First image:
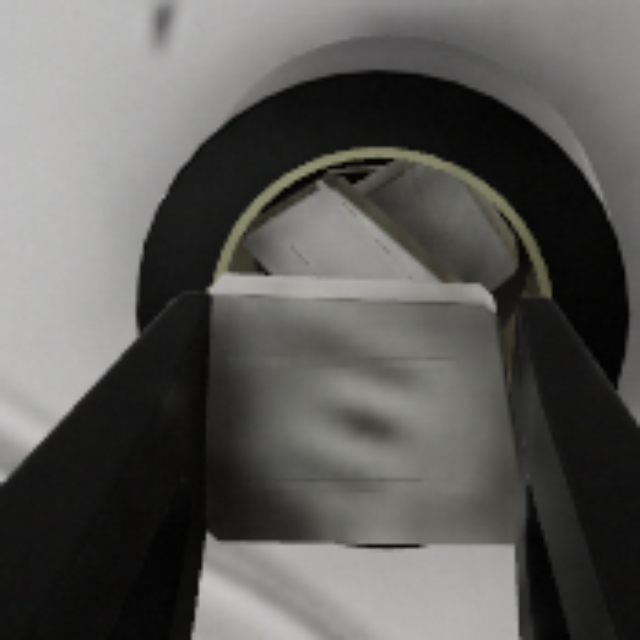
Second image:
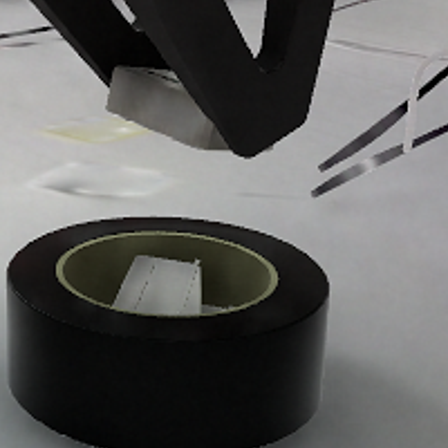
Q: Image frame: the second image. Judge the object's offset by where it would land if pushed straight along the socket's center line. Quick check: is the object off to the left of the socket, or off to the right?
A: It's off to the right.
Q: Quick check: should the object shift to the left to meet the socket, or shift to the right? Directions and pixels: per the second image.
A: It should shift to the left.
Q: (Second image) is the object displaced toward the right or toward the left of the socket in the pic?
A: toward the right
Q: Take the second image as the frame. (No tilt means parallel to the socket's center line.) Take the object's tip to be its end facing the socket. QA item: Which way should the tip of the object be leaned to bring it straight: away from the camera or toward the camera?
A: The tip should be leaned 6° away from the camera.
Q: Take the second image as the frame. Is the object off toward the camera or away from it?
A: away
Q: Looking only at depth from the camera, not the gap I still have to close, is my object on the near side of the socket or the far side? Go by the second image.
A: It's on the far side.
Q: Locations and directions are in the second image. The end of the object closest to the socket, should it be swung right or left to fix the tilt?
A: It should be swung right.
